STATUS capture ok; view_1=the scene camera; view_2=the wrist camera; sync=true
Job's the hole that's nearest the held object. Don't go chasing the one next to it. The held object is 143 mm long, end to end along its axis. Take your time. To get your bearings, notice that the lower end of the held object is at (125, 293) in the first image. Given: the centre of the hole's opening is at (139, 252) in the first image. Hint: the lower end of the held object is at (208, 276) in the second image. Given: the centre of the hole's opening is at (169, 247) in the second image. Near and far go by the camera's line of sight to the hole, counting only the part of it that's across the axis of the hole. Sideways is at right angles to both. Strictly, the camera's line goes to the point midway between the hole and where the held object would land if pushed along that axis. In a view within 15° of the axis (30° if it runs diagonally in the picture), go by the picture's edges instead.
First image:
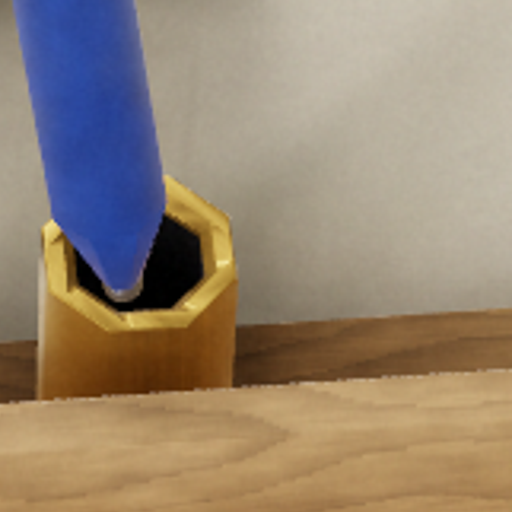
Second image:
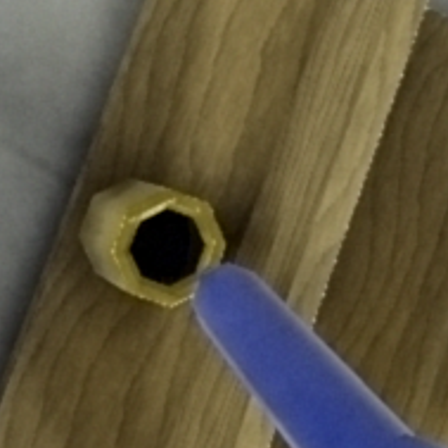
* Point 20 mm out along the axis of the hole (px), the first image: (143, 116)
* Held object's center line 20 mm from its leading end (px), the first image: (101, 156)
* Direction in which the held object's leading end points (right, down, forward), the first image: [0.12, 0.61, 0.78]
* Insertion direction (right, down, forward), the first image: [0.00, 0.61, 0.79]
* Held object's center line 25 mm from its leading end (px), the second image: (242, 316)
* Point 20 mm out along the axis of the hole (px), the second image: (201, 262)
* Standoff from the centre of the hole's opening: 3.0 mm
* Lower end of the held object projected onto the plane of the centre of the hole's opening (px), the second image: (203, 273)
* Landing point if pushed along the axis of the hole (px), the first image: (124, 313)
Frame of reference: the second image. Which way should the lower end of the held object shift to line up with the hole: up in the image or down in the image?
Up
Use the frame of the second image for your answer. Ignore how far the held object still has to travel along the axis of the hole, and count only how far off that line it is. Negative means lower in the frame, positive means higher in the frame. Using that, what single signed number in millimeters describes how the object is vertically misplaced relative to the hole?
-1.4 mm
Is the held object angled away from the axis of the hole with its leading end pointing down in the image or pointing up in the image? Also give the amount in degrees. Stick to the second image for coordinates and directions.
7° up
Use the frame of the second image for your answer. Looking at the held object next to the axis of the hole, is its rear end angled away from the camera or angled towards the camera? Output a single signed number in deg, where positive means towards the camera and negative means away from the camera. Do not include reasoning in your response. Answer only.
1
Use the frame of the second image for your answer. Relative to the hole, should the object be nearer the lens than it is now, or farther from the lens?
Nearer
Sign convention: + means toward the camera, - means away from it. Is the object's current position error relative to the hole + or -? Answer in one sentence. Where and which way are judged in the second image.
The error is -.
